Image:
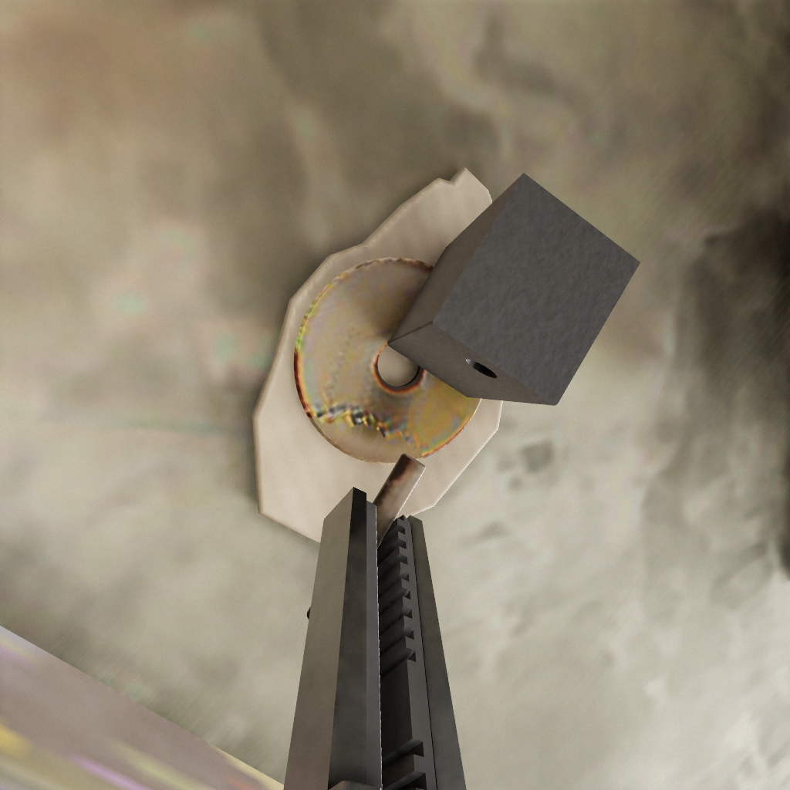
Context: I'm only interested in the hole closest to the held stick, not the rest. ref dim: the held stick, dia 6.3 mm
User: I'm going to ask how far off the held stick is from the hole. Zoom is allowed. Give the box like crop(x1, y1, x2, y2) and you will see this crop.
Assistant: crop(350, 290, 600, 540)
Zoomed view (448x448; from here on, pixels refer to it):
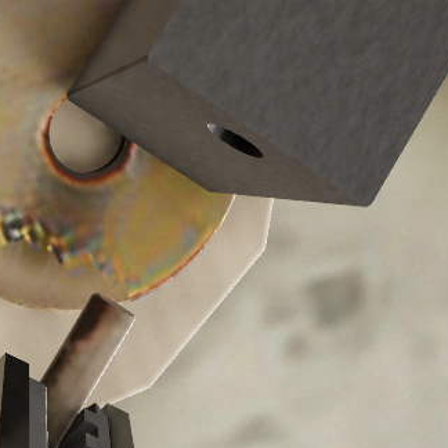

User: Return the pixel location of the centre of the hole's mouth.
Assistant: (235, 141)

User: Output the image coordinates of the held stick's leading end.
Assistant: (115, 304)

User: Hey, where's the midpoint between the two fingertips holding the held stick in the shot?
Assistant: (41, 417)

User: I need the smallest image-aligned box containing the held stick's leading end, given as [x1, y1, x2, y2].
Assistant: [94, 291, 136, 317]

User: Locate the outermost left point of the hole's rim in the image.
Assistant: (207, 124)

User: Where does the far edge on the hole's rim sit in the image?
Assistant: (231, 146)

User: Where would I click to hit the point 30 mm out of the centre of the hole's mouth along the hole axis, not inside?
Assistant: (120, 331)

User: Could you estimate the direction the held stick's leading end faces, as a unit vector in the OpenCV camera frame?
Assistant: [0.51, -0.86, -0.01]

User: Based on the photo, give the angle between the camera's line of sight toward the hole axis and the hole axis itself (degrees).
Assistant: 77.9

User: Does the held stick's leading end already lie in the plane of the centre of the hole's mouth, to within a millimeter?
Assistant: No

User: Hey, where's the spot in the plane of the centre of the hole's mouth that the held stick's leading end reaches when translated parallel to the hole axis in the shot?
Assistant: (223, 125)

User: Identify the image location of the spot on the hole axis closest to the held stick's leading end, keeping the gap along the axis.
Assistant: (131, 313)

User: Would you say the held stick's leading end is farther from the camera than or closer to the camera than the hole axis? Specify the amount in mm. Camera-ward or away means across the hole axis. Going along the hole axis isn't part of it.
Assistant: 5.0 mm closer

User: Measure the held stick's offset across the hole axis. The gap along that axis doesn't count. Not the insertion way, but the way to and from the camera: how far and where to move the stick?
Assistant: 5.0 mm farther from the camera

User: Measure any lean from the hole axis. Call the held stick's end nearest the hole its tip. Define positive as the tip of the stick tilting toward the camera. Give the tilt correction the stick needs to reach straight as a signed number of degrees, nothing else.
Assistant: -4.7

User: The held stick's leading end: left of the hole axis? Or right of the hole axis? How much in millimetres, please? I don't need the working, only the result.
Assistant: 2.4 mm left
